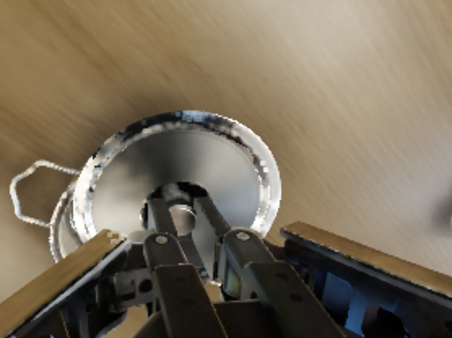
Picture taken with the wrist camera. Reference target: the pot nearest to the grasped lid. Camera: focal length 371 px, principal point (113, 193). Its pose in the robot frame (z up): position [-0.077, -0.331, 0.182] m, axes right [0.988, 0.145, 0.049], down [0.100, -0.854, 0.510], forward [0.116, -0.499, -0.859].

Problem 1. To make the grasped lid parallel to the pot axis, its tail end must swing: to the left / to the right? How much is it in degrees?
Right, 1.2°
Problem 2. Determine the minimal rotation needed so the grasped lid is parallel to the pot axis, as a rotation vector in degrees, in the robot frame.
[-1, 1, 0]
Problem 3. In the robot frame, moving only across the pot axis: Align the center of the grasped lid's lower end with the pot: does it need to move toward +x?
No
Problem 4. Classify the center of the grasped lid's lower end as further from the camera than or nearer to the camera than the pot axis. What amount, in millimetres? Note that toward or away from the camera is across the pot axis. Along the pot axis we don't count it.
Nearer, 17 mm
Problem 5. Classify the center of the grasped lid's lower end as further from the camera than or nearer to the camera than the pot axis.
Nearer
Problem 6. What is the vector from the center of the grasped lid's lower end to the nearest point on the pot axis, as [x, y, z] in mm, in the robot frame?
[-9.6, -23.5, 0.0]
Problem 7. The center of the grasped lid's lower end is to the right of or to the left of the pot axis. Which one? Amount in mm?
Right, 18 mm
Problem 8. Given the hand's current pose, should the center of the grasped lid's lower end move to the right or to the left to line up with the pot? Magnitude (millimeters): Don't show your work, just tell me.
Left, 18 mm
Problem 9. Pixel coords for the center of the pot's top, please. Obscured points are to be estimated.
(145, 239)
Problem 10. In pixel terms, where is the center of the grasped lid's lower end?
(175, 208)
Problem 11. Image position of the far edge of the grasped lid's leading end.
(192, 278)
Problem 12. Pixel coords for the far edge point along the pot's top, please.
(165, 304)
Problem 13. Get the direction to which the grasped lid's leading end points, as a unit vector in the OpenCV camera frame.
[-0.03, -0.52, 0.85]
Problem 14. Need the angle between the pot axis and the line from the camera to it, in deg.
38.5°
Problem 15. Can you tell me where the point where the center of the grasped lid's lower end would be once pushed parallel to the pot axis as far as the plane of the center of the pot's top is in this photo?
(173, 203)
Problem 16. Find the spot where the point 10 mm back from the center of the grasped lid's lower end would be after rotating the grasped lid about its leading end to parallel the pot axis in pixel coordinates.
(179, 220)
